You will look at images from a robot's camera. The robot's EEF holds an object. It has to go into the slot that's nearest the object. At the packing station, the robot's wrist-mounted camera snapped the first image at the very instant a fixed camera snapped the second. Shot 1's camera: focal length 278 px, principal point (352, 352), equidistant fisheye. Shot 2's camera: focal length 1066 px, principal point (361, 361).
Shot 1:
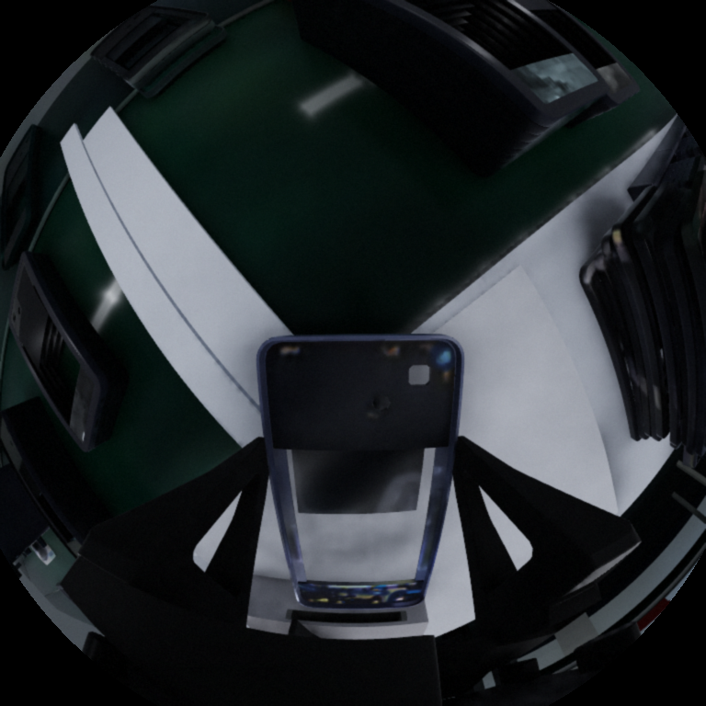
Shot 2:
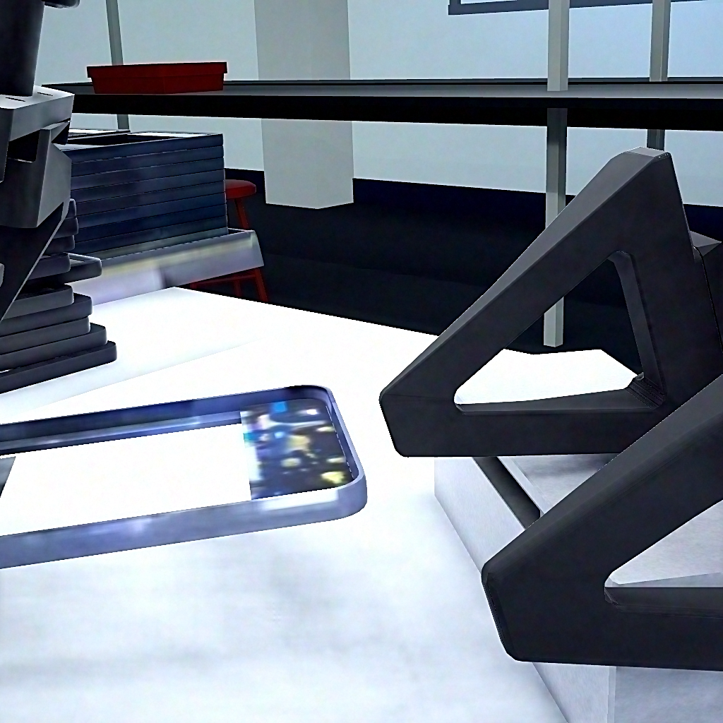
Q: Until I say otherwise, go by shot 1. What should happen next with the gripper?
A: Tilt the object's back end 3 degrees nearer to the camera, pivoting on its leading end. Shift the object 10.6 mm to the left and 5.9 mm further from the camera. Then push it straight in.
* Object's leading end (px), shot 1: (360, 605)
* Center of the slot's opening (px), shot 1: (345, 618)
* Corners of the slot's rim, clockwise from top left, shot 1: (292, 609), (400, 611), (401, 620), (290, 618)
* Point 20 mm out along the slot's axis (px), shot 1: (344, 607)
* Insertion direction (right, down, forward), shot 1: [0.03, 0.98, 0.19]
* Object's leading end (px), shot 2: (348, 438)
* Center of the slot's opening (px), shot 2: (487, 461)
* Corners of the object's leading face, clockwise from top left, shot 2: (330, 385), (368, 477), (371, 507), (333, 408)
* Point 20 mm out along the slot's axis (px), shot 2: (407, 469)
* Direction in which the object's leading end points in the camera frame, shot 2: [0.98, -0.13, 0.12]
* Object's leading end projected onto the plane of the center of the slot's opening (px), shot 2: (475, 427)
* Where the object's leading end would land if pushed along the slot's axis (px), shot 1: (361, 623)
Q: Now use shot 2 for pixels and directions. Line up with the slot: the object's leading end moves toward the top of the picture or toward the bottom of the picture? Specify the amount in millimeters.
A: Down, 8.7 mm
